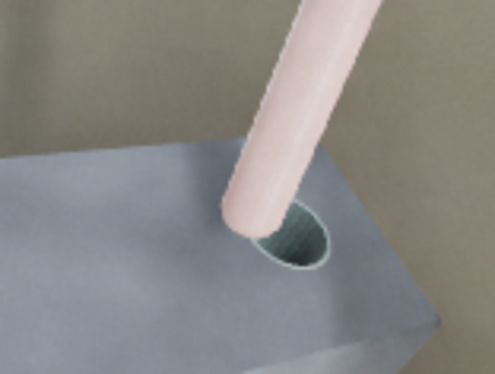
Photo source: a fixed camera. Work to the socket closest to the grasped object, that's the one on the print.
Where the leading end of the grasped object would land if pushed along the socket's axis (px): [226, 253]
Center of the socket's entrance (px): [286, 229]
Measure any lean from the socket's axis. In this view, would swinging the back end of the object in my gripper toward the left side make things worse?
Yes
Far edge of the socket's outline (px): [302, 206]
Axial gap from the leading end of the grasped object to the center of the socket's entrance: 4 mm
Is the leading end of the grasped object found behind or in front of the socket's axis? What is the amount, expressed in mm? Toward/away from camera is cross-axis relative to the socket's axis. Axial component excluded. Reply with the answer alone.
8 mm in front
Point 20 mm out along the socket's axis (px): [400, 75]
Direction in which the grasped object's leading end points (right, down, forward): [-0.39, 0.76, 0.52]
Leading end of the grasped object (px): [246, 225]
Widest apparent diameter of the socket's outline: 92 px
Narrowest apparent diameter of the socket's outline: 57 px
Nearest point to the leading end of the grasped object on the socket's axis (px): [306, 202]
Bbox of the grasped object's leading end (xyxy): [216, 205, 275, 246]
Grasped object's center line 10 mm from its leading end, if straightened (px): [302, 145]
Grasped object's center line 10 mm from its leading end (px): [286, 131]
